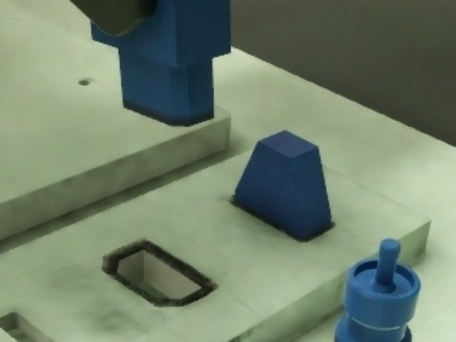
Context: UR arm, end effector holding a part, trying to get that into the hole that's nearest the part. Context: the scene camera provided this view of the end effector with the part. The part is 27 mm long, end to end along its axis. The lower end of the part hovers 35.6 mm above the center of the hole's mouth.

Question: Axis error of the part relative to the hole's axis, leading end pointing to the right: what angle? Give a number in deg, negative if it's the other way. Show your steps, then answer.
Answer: Leading end at (164, 111)
10 mm back along its center line: (160, 51)
If it were straight, that would be at (164, 54)
The difference has a component of 3.4 px to the left
At about 6.2 px/mm, that's 3.4 / 6.2 = 0.5 mm
Its back end leans asin(0.5 / 10) = 3° that way, so its leading end points to the right
Answer: 3
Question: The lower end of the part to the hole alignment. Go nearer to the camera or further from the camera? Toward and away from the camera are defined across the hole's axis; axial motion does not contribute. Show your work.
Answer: Leading end at (164, 111), hole at (154, 275)
Gap along the axis ≈ 35.6 mm
Pushed straight in, it lands at (165, 281)
Its miss has a component of 6.2 px nearer to the camera
Scale that way ≈ 2.97 px/mm
Offset = 6.2 / 2.97 = 2.1 mm
Answer: Further
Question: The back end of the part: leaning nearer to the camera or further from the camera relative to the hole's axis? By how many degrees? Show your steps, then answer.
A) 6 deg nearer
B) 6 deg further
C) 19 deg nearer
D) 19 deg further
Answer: Leading end at (164, 111)
10 mm back along its center line: (160, 51)
If it were straight, that would be at (164, 54)
The difference has a component of 2.3 px further from the camera
At about 2.38 px/mm, that's 2.3 / 2.38 = 1.0 mm
Its back end leans asin(1.0 / 10) = 6° that way, so its leading end points nearer to the camera
Answer: B
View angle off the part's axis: 70 deg
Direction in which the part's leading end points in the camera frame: [-0.03, 0.83, 0.56]
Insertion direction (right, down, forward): [-0.09, 0.77, 0.63]
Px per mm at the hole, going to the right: 5.1
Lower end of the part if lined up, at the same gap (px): (152, 105)
